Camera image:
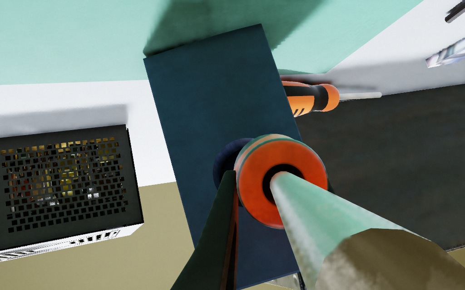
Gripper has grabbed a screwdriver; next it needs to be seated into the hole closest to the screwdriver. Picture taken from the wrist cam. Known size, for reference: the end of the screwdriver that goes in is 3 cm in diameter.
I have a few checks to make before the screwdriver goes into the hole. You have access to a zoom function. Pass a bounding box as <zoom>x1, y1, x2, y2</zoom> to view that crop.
<zoom>160, 50, 380, 270</zoom>
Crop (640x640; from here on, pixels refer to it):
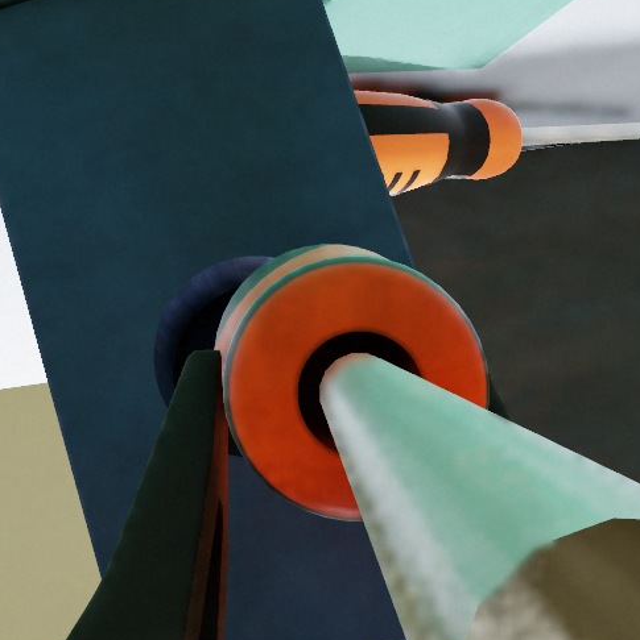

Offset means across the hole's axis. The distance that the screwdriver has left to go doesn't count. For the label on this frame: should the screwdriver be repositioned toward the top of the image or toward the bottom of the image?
Bottom

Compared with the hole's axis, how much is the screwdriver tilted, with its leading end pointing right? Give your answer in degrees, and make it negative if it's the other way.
-1

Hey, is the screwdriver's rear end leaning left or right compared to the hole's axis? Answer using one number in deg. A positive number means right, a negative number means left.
1

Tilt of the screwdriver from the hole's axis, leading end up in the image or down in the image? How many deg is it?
up, 9°

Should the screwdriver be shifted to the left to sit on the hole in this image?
Yes
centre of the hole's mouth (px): (254, 355)
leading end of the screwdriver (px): (318, 347)
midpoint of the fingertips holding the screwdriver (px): (330, 373)
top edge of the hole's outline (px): (253, 255)
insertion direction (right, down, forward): [0.09, 0.19, 0.98]
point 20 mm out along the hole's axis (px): (247, 339)
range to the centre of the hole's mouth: 20.7 cm
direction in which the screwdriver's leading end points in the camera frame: [0.07, 0.03, 1.00]
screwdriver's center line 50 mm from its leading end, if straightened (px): (318, 298)
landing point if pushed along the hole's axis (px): (318, 349)
